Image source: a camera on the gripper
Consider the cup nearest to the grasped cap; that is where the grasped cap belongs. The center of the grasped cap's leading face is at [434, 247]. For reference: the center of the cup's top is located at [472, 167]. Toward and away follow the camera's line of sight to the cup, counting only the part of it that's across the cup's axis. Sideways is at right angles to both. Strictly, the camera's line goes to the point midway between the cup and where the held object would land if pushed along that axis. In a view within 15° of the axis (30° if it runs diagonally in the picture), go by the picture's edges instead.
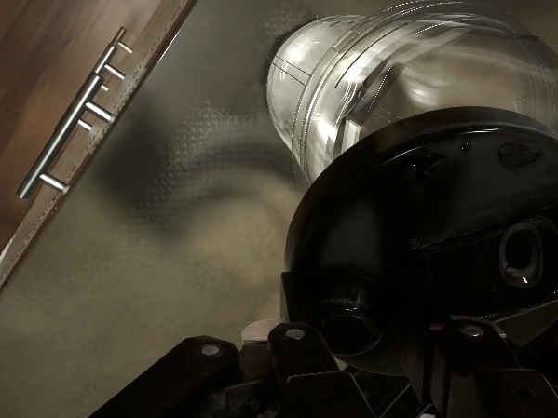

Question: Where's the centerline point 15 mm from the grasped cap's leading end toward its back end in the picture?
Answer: [450, 277]

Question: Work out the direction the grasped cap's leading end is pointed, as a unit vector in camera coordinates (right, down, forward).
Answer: [-0.07, -0.57, 0.82]

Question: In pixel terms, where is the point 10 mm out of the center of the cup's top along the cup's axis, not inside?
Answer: [488, 177]

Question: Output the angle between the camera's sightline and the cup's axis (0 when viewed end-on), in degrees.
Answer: 34.9

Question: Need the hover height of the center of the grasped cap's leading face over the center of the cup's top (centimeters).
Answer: 1.44

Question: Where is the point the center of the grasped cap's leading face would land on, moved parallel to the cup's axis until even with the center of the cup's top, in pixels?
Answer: [415, 229]

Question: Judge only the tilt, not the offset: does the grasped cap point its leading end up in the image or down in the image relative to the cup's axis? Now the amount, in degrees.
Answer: 13.3 deg up

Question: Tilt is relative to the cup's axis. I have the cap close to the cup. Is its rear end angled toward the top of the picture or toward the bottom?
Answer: Bottom

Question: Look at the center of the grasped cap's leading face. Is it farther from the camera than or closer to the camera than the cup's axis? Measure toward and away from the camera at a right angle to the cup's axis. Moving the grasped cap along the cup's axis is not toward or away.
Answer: Closer

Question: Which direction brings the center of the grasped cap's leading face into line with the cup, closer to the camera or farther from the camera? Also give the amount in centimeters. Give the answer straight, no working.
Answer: 0.22 cm farther
